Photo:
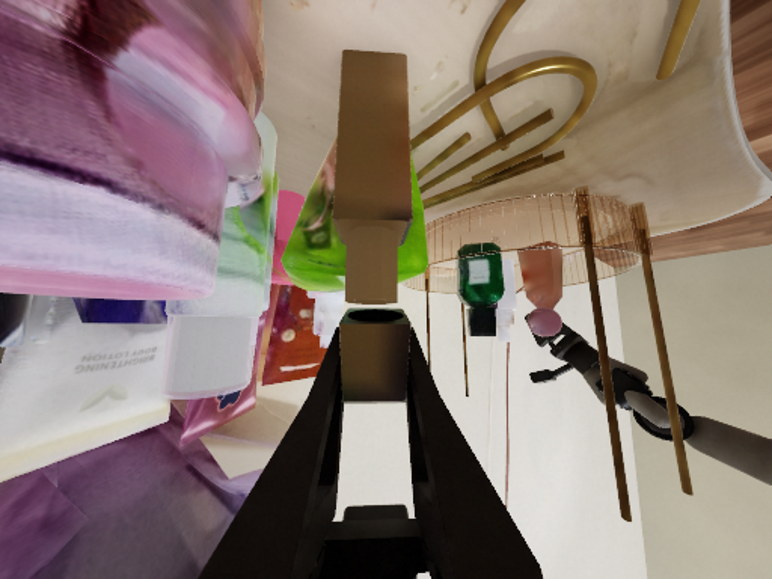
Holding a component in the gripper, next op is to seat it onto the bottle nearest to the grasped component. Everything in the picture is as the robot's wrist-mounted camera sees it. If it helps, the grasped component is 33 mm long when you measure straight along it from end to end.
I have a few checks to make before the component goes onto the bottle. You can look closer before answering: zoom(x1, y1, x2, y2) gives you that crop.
zoom(260, 260, 420, 420)
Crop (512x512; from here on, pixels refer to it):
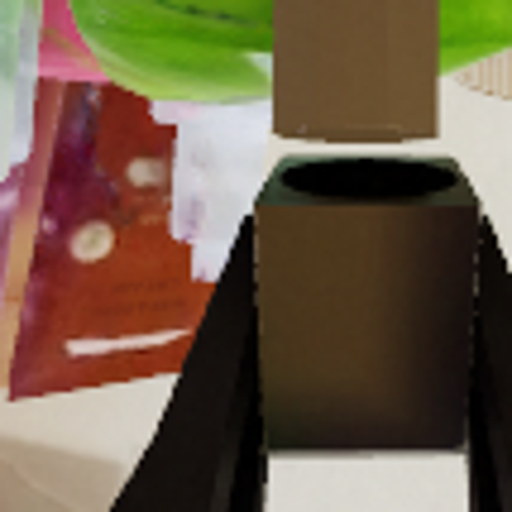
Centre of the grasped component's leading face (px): [368, 176]
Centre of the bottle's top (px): [357, 136]
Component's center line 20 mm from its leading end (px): [366, 314]
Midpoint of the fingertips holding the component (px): [367, 223]
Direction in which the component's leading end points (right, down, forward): [0.02, -0.99, -0.11]
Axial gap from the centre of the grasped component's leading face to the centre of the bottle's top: 5 mm
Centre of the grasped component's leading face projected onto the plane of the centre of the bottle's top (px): [368, 138]
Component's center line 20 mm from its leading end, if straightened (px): [367, 325]
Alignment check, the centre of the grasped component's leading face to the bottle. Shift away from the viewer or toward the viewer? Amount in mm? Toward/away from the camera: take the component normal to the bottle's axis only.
Hard to tell from this view: somewhere between 26 mm toward and 1 mm away. I'd look again from closer, or from another side.
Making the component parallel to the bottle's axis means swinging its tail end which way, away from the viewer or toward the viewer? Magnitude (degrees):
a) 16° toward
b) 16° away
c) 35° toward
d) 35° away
a
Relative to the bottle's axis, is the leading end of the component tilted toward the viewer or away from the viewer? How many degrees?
16° toward
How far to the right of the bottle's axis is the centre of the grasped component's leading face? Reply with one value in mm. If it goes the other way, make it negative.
2
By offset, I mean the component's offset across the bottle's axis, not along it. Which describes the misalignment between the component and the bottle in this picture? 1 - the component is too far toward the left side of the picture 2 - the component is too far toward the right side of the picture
2
